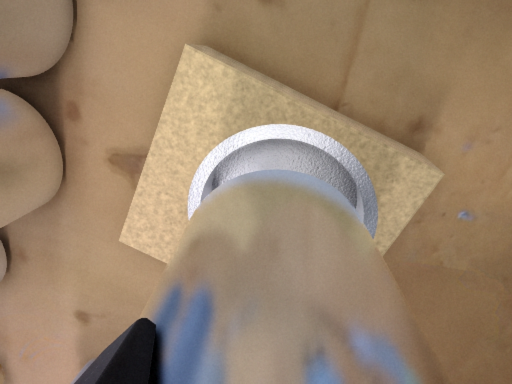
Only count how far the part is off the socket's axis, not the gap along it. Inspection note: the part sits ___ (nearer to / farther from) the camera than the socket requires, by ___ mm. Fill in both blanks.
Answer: Farther from, 6.0 mm
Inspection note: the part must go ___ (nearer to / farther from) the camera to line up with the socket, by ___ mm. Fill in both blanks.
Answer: Nearer to, 6.0 mm
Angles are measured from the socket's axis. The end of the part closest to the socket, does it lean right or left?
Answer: It leans left.
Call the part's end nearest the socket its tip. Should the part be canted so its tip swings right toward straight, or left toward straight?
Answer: Right
